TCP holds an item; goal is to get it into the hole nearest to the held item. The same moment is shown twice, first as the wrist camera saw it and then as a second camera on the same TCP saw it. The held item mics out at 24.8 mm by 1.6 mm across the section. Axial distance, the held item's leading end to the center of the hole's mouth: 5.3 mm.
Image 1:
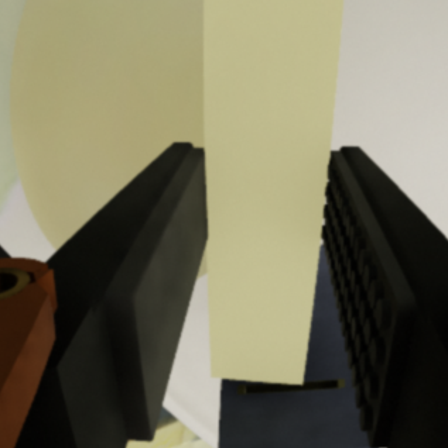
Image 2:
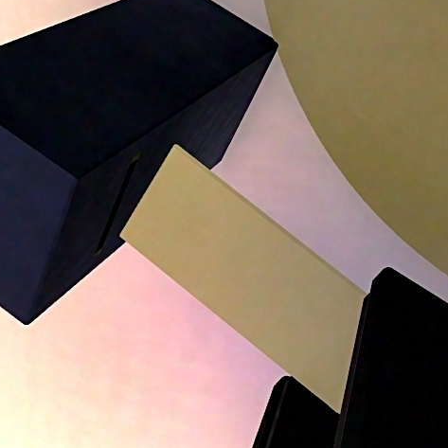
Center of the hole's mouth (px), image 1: [291, 387]
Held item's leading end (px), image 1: [256, 380]
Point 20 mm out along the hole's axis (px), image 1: [290, 335]
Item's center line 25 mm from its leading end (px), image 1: [259, 310]
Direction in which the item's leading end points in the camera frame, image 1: [-0.03, 0.84, 0.54]
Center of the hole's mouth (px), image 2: [115, 208]
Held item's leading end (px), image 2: [146, 191]
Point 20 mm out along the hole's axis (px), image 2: [192, 261]
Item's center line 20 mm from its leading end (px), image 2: [224, 254]
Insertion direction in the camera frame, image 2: [-0.81, -0.57, 0.17]
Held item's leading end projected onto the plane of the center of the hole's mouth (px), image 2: [125, 177]
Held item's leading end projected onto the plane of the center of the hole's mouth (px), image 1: [258, 392]

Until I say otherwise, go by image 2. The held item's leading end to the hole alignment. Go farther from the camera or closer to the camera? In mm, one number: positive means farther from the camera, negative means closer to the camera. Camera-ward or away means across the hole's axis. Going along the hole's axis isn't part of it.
7

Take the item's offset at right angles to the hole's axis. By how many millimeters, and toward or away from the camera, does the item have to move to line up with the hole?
7 mm away from the camera.

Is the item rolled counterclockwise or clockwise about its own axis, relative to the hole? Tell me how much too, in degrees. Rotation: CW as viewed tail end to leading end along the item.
6° clockwise

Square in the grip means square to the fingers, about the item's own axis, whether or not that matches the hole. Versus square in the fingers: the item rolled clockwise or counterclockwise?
Clockwise

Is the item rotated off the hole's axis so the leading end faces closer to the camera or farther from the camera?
Closer

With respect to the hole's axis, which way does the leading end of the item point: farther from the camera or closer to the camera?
Closer

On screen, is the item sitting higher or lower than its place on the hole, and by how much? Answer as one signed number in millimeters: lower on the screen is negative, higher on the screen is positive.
+6 mm

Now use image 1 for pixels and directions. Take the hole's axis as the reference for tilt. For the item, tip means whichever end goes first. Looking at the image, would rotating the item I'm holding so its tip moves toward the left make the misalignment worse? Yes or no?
Yes

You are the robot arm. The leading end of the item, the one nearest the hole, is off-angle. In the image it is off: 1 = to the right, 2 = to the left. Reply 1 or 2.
2
